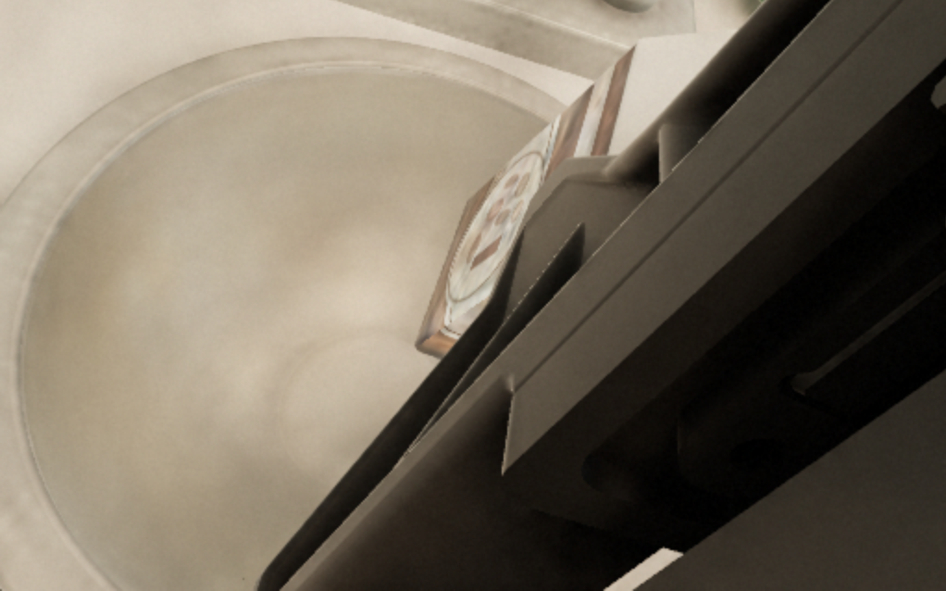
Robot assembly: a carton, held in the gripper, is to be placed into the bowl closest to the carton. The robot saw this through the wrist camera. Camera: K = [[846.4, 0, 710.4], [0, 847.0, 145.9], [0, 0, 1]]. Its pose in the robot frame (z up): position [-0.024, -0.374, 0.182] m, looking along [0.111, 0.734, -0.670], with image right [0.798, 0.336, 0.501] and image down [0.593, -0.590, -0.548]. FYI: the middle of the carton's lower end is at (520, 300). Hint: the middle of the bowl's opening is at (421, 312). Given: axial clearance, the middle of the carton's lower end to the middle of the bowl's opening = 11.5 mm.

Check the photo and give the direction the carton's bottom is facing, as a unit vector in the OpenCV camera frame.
[-0.60, 0.42, 0.68]

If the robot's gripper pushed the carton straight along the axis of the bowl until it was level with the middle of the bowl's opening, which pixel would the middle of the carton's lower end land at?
(502, 321)

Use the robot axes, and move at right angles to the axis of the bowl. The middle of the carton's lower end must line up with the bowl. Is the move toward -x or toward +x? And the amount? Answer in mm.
16.0 mm -x

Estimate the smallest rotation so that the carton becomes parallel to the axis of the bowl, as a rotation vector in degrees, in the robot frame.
[-3, -9, 0]

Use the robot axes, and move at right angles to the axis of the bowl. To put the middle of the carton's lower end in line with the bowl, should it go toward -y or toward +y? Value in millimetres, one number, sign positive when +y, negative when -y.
-9.7

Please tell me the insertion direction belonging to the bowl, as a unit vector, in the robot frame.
[0.00, 0.00, -1.00]

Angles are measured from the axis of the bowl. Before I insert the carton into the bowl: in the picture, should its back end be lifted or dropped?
Lifted

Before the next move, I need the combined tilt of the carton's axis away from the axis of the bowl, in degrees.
9
